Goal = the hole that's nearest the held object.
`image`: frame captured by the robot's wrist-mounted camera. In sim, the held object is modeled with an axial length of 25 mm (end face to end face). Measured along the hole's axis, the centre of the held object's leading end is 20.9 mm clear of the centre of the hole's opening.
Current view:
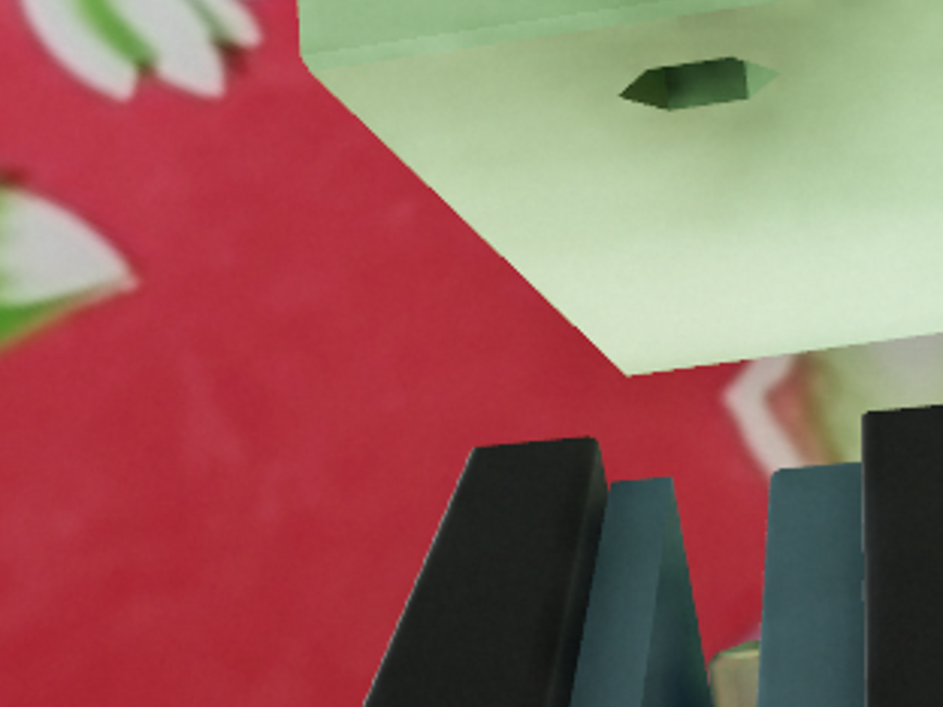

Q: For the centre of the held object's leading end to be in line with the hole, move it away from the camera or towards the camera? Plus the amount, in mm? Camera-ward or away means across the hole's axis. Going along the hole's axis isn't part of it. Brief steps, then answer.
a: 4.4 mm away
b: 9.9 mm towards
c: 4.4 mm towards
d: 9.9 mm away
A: Leading end at [768, 646], hole at [699, 84]
Gap along the axis ≈ 20.9 mm
Pushed straight in, it lands at [708, 118]
Its miss has a component of 35.0 px away from the camera
Scale that way ≈ 7.88 px/mm
Offset = 35.0 / 7.88 = 4.4 mm
Answer: c

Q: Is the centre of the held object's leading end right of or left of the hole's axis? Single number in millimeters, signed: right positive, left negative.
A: +0.2

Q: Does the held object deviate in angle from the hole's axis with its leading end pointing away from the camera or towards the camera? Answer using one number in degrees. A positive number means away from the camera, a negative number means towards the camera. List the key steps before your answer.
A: If it were straight, the held object would be seen about 87° from end-on
It's seen about 100° from end-on
Its rear end leans 100 - 87 = 13° away from the camera, so its leading end points towards the camera
Answer: -13
